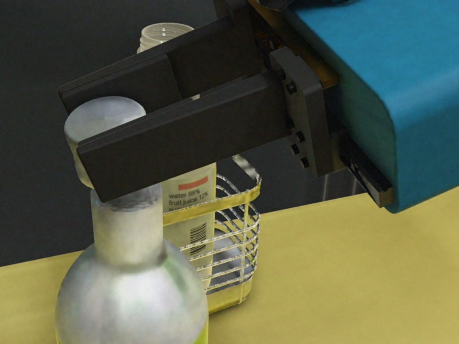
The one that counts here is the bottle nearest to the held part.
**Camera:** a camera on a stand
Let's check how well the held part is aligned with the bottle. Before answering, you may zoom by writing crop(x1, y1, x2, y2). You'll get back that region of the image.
crop(50, 90, 200, 240)
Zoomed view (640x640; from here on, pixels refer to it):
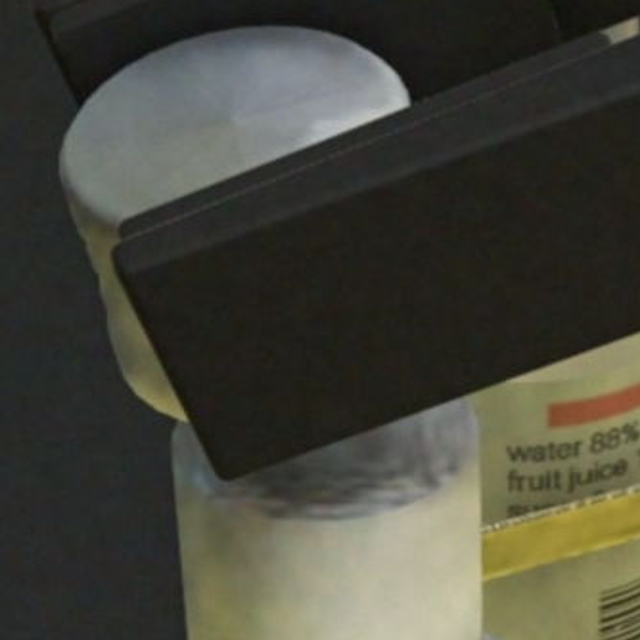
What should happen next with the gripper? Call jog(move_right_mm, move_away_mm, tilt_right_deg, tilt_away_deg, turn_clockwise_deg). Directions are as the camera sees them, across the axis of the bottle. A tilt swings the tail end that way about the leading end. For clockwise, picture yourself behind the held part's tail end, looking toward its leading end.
jog(3.1, -1.2, 8, 8, 0)
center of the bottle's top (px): [326, 436]
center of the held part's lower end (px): [285, 326]
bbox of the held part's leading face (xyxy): [119, 223, 449, 438]
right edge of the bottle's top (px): [479, 427]
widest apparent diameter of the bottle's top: 306 px
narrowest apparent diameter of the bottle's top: 168 px
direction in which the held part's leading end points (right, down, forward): [0.08, 0.75, 0.65]
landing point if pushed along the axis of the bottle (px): [291, 430]
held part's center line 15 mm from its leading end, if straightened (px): [276, 175]
